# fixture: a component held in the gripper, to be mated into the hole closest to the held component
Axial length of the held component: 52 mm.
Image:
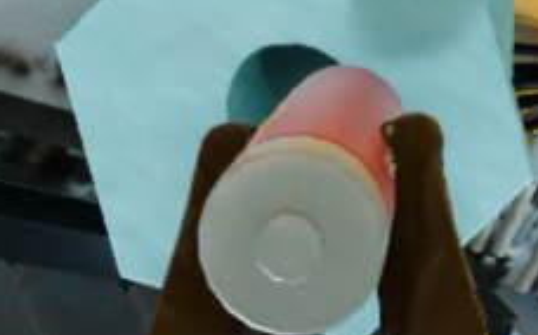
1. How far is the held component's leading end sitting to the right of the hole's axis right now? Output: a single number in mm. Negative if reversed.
6.8
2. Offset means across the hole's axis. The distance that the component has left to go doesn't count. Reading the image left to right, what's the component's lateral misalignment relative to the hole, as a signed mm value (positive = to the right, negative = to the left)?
+6.8 mm
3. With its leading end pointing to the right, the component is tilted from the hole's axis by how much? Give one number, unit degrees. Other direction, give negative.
1
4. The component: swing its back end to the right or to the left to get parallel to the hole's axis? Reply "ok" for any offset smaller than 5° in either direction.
ok
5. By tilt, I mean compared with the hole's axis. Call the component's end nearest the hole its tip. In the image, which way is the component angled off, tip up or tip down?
Tip down
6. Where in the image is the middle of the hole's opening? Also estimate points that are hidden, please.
[291, 108]
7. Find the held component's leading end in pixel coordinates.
[346, 125]
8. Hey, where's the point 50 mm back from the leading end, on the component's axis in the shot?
[290, 242]
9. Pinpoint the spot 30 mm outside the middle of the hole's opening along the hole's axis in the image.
[258, 185]
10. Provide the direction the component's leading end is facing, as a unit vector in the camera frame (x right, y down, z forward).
[0.10, 0.02, 0.99]
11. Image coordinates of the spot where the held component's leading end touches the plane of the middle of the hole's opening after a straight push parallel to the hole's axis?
[348, 113]
